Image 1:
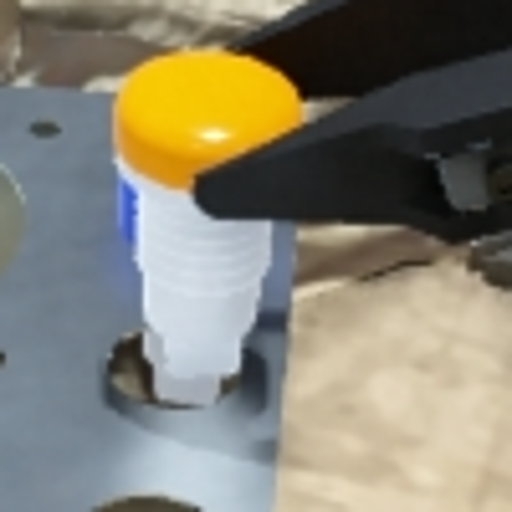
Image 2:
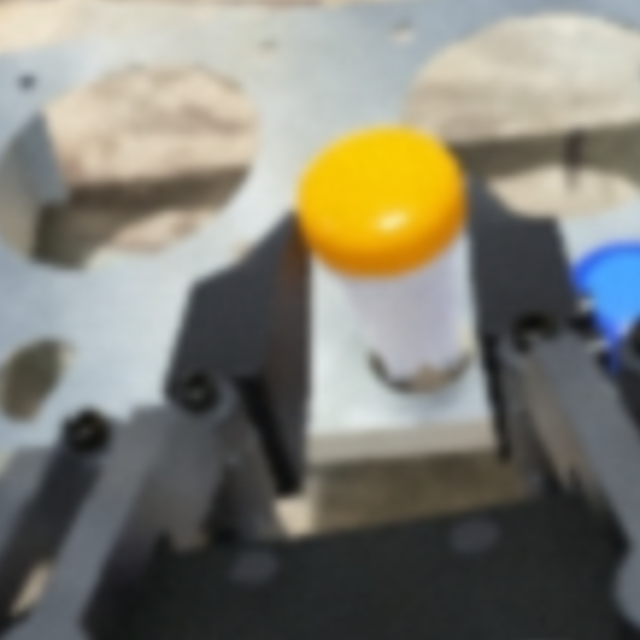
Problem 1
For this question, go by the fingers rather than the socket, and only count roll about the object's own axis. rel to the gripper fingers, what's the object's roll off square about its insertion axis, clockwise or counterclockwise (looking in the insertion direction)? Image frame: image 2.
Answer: counterclockwise
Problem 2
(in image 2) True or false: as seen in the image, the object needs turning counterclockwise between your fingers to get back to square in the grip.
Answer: False
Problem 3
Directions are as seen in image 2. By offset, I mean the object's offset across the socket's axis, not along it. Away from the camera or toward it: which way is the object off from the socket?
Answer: toward
